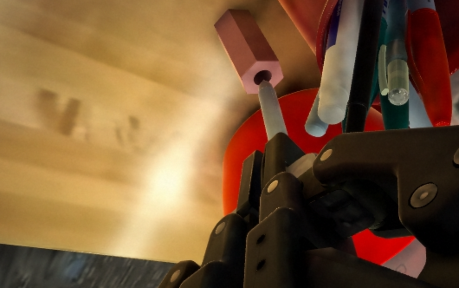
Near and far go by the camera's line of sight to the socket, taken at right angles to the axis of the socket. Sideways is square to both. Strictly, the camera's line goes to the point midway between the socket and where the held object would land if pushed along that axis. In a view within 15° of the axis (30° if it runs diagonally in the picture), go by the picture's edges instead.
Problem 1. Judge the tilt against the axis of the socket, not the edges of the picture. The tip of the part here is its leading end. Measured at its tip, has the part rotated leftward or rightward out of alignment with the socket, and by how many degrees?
Rightward, 7°
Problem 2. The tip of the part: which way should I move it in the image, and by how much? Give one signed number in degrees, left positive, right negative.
7°
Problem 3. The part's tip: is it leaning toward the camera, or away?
away
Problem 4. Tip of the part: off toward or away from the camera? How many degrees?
Away, 18°
